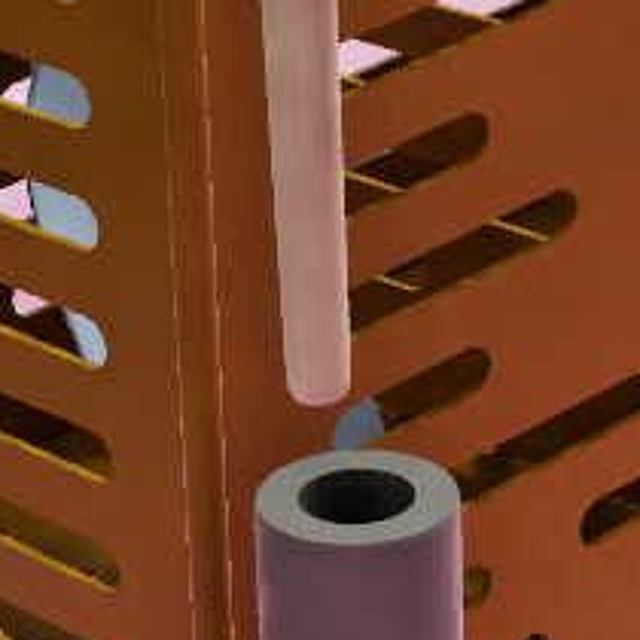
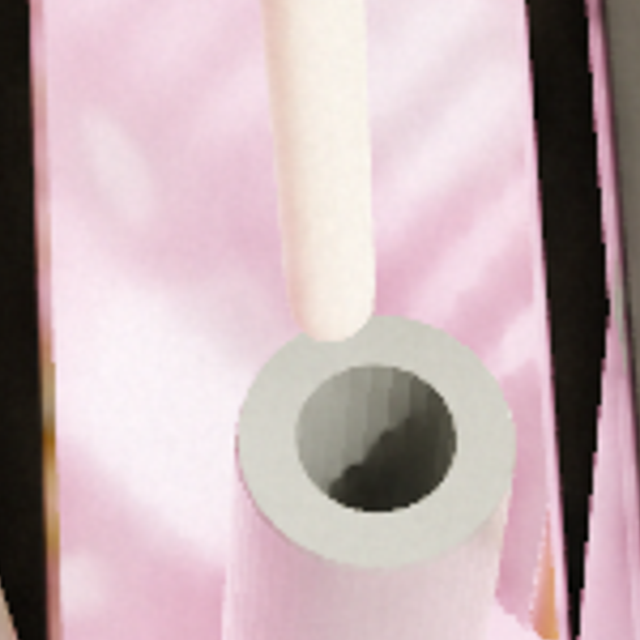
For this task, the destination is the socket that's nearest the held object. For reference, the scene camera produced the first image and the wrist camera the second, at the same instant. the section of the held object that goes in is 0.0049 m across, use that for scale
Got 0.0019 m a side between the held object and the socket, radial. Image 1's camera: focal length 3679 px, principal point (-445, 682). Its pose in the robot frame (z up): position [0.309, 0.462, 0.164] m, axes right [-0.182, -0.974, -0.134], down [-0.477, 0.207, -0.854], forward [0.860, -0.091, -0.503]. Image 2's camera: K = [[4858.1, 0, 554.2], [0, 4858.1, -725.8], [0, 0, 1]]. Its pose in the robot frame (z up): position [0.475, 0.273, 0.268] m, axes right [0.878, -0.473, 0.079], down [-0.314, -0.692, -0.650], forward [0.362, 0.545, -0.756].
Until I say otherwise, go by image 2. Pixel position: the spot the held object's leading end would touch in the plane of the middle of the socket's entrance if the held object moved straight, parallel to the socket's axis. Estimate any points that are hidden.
(323, 400)
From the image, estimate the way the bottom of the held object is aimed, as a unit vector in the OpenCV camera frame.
[0.00, 0.65, 0.76]
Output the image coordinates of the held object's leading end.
(331, 311)
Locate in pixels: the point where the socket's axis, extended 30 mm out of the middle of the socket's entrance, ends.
(407, 150)
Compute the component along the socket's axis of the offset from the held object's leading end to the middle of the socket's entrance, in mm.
10
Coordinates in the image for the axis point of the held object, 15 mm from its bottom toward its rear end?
(321, 163)
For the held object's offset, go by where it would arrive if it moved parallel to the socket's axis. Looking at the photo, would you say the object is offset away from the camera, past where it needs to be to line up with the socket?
Yes
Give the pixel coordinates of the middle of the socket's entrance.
(376, 437)
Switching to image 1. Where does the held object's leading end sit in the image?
(319, 395)
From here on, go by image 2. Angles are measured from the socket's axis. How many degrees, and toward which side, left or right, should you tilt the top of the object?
4 degrees, right
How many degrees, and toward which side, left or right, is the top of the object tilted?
4 degrees, left
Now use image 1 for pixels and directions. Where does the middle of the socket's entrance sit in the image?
(356, 496)
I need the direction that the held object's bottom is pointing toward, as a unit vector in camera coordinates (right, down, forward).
[0.16, 0.81, 0.56]
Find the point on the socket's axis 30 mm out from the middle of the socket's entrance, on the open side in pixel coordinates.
(346, 121)
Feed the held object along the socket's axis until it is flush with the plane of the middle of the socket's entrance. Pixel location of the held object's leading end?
(323, 514)
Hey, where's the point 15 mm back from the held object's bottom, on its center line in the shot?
(309, 213)
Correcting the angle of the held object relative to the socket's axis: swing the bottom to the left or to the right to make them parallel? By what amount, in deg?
1° left
